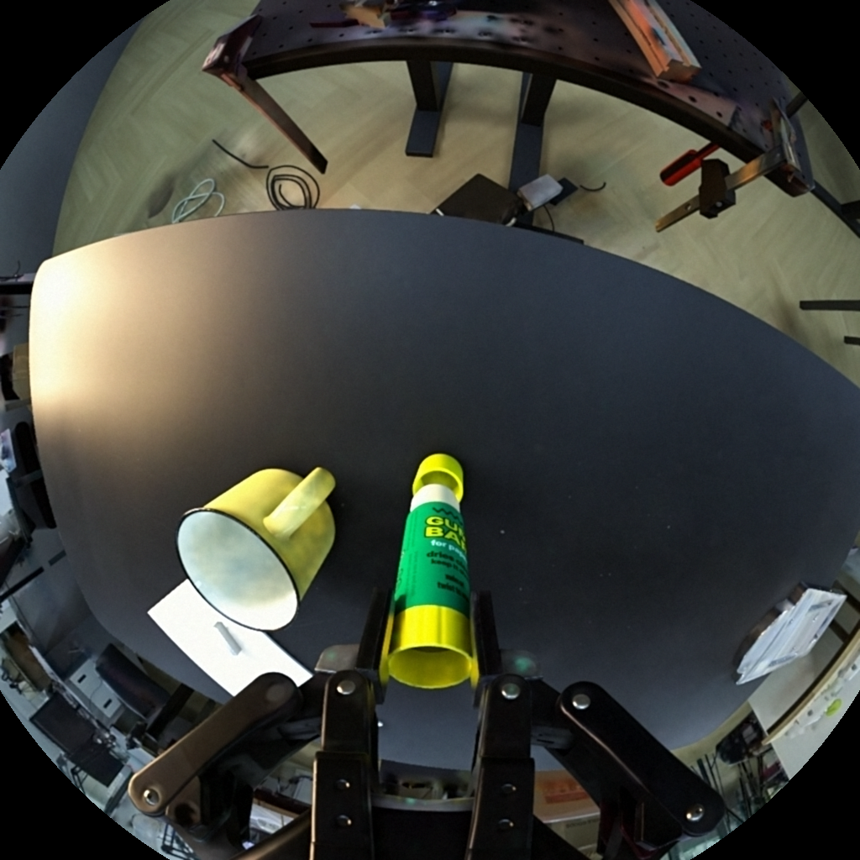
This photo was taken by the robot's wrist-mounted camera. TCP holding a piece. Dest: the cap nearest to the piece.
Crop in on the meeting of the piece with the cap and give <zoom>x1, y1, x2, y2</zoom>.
<zoom>340, 410, 560, 630</zoom>
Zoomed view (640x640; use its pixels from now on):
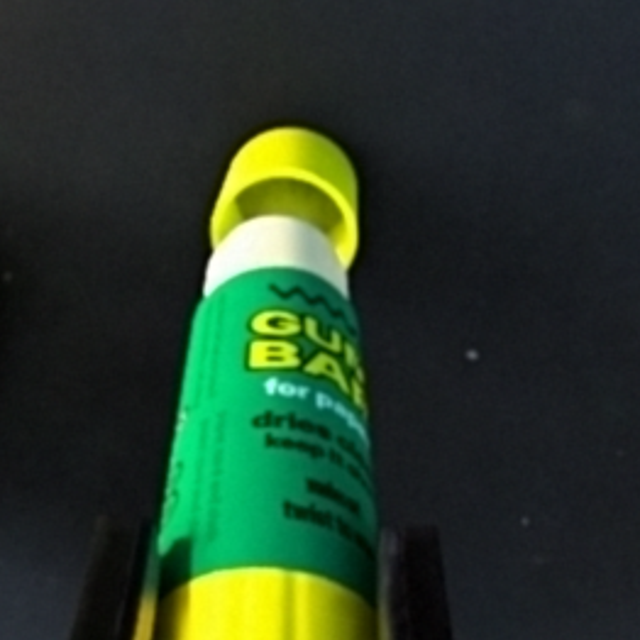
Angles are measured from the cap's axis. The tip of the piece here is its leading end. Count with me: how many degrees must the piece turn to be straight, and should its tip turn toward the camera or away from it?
4 degrees, away from the camera.
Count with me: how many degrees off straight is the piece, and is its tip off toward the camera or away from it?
4 degrees, toward the camera.
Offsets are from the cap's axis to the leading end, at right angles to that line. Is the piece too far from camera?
Yes
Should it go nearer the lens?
Yes
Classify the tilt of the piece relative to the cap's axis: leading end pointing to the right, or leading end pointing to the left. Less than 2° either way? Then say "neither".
left
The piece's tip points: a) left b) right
a
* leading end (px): (277, 269)
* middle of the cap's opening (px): (283, 236)
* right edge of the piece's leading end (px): (338, 277)
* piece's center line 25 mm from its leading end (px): (275, 340)
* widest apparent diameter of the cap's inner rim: 131 px
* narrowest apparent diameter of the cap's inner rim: 116 px
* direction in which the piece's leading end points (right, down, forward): [0.03, -0.32, 0.95]
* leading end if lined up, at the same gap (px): (278, 262)
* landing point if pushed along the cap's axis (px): (282, 243)
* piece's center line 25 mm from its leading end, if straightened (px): (265, 330)
